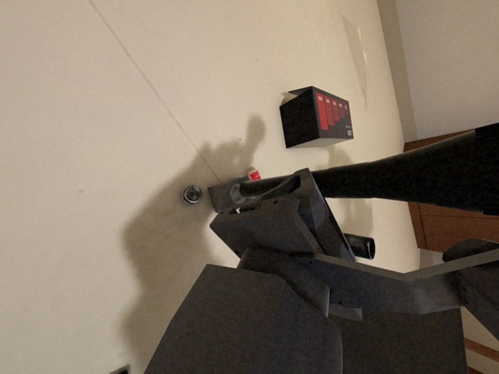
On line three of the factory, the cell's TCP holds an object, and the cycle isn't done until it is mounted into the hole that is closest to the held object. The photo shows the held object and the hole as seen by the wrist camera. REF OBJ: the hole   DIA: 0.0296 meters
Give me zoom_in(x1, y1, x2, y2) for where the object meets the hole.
zoom_in(200, 140, 300, 240)
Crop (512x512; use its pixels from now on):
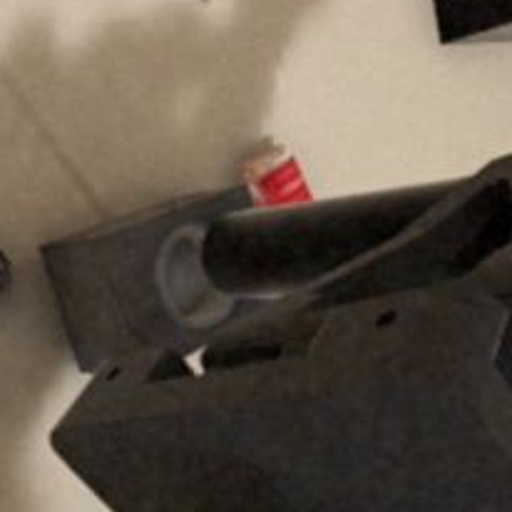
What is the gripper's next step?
Tilt the object's back end 3.8° away from the camera, pivoting on its leading end. Shift the object 5.9 mm down in the image and 12.5 mm towards the camera. Then slide it straight in.
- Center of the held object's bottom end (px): [236, 254]
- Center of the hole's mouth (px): [199, 275]
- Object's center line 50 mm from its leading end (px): [338, 246]
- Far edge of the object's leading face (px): [270, 252]
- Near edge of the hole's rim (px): [160, 278]
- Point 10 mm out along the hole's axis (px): [218, 274]
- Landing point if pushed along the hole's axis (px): [229, 255]
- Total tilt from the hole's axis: 3.8°
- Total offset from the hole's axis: 13.8 mm
